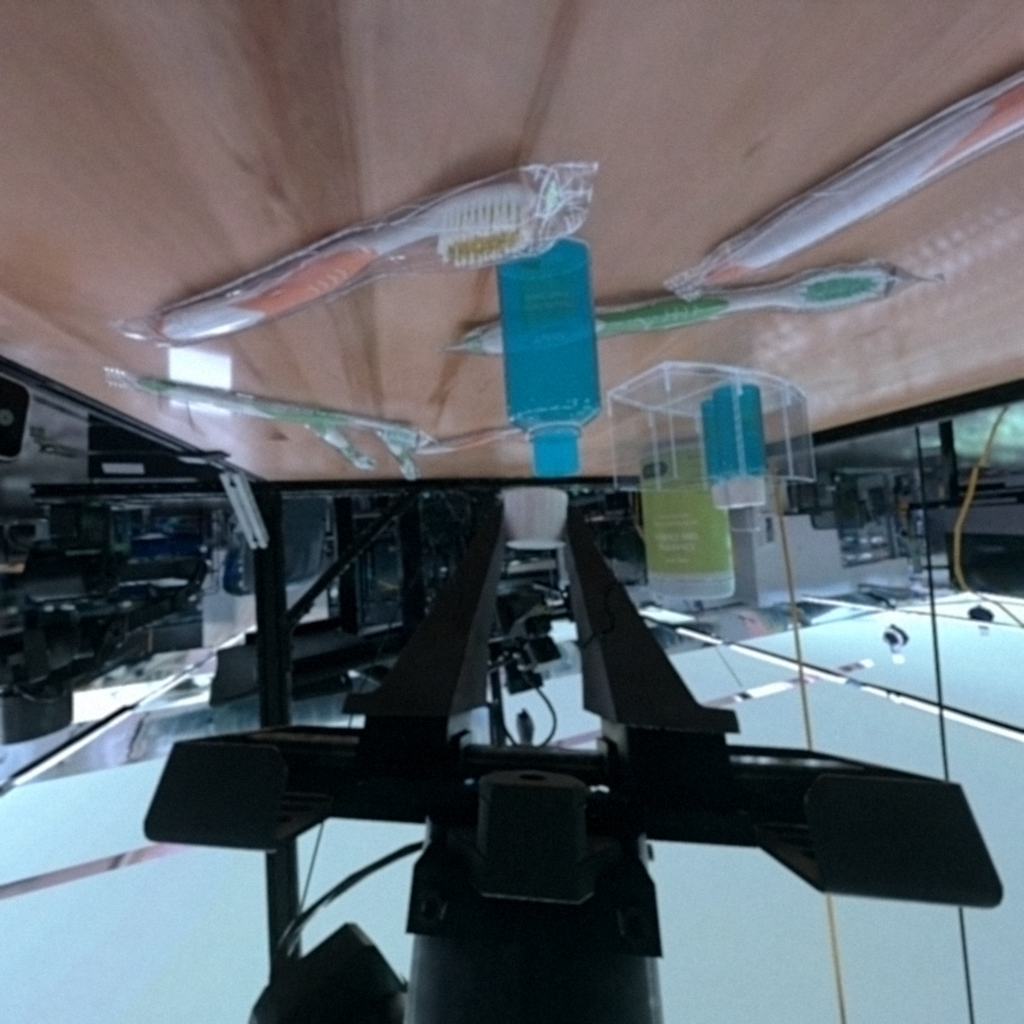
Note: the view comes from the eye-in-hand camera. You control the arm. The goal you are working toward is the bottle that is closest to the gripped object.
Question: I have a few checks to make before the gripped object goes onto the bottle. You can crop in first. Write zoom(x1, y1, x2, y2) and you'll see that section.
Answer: zoom(450, 430, 610, 590)
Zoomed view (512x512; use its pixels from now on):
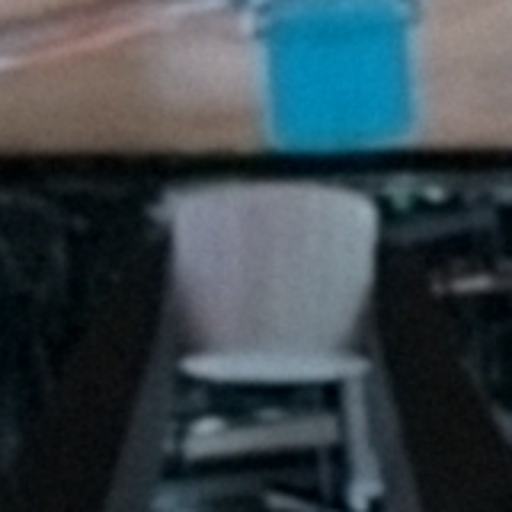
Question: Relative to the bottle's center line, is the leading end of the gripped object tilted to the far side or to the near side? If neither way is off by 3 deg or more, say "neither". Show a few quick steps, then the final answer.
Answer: If it were straight, the gripped object would be seen about 85° from end-on
It's seen about 75° from end-on
Its tail end leans 85 - 75 = 10° to the near side, so its leading end points to the far side
Answer: far side
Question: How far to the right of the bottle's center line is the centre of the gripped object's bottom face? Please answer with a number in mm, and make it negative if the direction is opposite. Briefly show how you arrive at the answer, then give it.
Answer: Leading end at (273,212), bottle at (343,138)
Gap along the axis ≈ 8.5 mm
Pushed straight on, it lands at (269,140)
Its miss has a component of 74.7 px left
Scale that way ≈ 8.51 px/mm
Offset = 74.7 / 8.51 = 8.8 mm
Answer: -8.8
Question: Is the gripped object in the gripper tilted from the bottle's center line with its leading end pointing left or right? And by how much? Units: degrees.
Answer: 3 deg right
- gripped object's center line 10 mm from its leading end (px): (274,296)
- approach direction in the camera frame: [-0.06, -1.00, 0.06]
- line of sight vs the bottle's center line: 81 deg
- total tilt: 10 deg
